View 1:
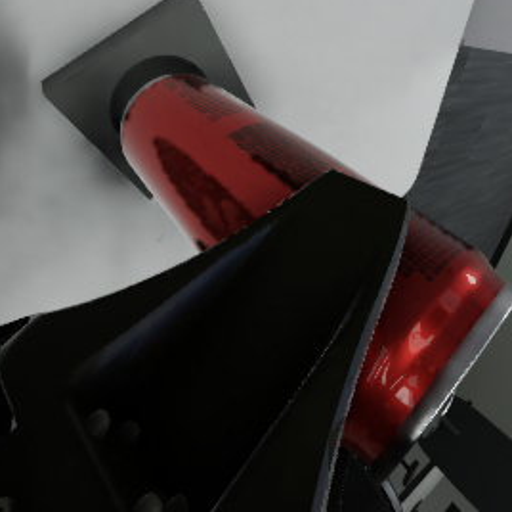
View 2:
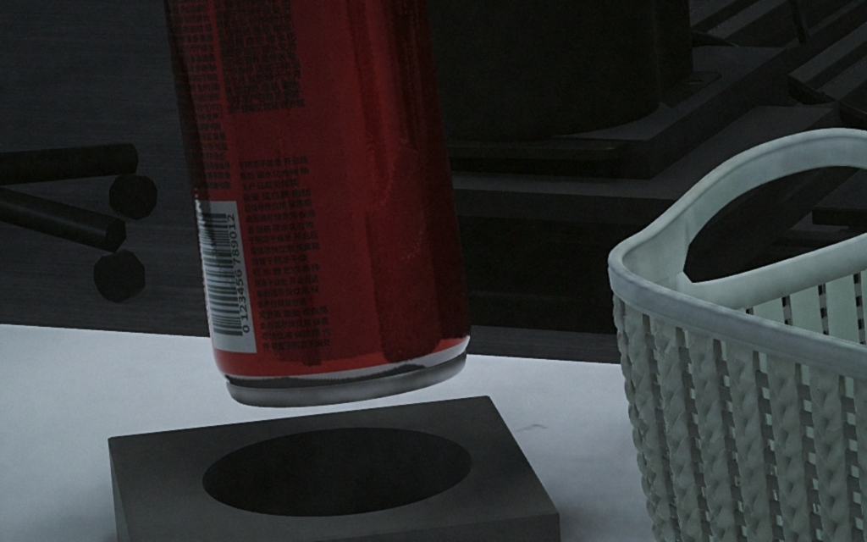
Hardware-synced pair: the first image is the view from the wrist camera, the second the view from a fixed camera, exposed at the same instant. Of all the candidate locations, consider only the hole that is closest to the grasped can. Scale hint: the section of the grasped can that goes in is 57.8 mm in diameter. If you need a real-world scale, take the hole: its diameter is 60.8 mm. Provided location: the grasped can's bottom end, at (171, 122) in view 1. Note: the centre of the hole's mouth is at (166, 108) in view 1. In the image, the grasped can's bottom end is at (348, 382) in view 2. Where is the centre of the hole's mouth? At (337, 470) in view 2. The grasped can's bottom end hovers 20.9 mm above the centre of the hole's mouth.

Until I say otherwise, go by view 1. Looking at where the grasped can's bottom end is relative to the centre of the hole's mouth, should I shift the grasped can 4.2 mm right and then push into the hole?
No. Swing the grasped can's rear end 6° left and 6° up in the image, pivoting on its leading end. Then make that move, and guide it straight in.
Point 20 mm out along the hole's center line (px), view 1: (178, 120)
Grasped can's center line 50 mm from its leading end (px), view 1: (223, 170)
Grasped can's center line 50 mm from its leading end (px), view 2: (319, 161)
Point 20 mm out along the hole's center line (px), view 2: (331, 385)
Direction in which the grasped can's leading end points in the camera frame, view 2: [0.12, 0.98, 0.14]
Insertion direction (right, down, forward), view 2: [0.06, 0.96, 0.27]
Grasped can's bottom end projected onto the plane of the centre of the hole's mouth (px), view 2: (354, 471)
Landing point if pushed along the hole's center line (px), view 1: (158, 110)
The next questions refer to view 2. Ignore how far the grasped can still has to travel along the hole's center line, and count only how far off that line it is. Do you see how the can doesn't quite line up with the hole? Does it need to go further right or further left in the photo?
It needs to go further left.
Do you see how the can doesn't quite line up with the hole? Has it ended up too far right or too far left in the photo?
It's ended up too far right.
